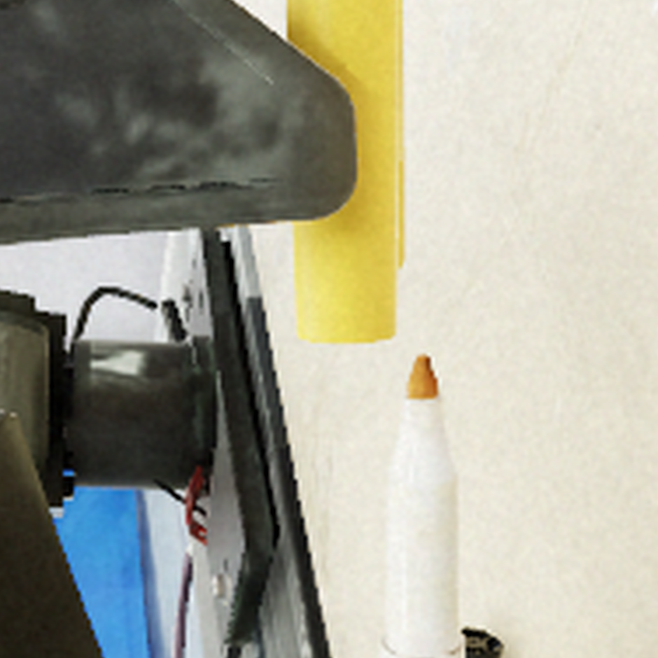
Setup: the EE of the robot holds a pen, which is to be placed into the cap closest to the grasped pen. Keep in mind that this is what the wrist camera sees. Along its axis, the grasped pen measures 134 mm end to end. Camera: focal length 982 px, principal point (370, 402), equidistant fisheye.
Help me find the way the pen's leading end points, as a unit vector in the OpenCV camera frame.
[-0.02, -0.97, -0.24]
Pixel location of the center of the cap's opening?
(346, 334)
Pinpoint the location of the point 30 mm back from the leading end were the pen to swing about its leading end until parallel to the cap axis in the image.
(422, 610)
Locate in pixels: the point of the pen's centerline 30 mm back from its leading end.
(423, 612)
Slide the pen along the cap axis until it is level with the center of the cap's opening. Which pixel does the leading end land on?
(422, 337)
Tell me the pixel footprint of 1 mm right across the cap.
9.3
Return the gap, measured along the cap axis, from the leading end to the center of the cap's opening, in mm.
1.8 mm
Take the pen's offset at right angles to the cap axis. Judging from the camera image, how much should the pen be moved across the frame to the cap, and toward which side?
8.1 mm toward the left
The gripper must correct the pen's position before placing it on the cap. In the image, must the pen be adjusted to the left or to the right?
To the left
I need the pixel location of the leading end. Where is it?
(422, 354)
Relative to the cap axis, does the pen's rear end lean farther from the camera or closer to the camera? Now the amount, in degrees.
closer, 1°
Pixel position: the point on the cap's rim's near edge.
(345, 343)
